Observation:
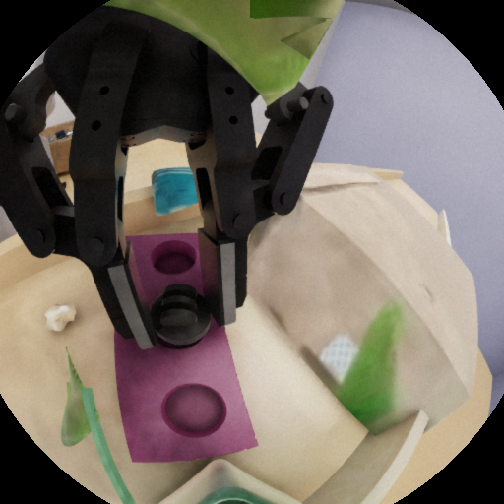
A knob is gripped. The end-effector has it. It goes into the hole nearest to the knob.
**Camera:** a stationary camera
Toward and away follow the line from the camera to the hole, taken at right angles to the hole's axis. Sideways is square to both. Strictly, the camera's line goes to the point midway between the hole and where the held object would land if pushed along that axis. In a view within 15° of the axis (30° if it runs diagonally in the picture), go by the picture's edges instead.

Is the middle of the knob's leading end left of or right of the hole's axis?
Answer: Right
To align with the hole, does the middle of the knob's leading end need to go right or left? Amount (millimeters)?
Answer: Left, 2 mm
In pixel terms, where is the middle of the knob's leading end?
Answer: (181,319)
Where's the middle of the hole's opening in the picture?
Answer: (178,323)
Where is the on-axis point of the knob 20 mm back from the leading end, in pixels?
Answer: (178,299)
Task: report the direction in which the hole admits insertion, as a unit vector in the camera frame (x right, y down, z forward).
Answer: [-0.24, 0.64, 0.73]
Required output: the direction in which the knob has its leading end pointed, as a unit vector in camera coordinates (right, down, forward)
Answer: [-0.23, 0.69, 0.69]
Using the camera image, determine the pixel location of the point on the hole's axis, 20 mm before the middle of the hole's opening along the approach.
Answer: (174,308)
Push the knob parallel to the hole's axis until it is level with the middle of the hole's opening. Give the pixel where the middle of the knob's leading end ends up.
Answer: (182,324)
